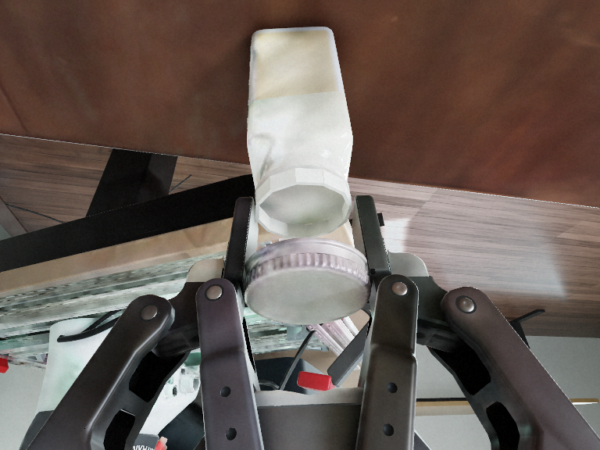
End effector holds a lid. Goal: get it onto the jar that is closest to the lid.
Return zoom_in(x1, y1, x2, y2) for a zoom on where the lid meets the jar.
zoom_in(200, 110, 430, 340)
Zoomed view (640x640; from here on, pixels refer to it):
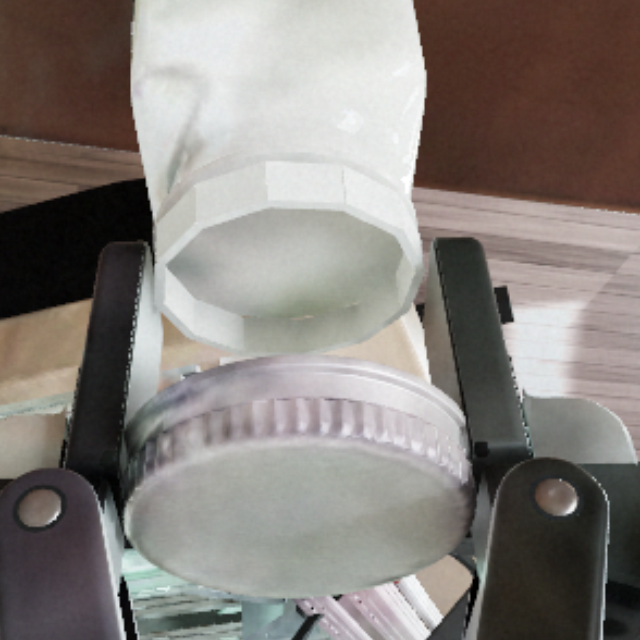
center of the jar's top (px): [288, 288]
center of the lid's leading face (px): [295, 456]
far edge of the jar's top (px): [292, 358]
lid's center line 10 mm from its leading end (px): [299, 528]
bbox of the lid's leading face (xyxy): [119, 350, 471, 535]
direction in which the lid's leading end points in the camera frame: [-0.03, -0.78, 0.63]
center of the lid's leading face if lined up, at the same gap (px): [298, 455]
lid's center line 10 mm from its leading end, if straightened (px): [299, 531]
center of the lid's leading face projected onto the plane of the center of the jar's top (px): [286, 289]

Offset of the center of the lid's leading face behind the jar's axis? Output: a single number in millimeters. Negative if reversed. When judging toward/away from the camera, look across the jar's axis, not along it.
0.2

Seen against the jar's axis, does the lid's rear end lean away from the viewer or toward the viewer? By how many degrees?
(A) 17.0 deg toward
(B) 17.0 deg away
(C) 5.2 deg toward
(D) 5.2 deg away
C

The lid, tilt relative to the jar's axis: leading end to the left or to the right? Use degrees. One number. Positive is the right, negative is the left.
0.4
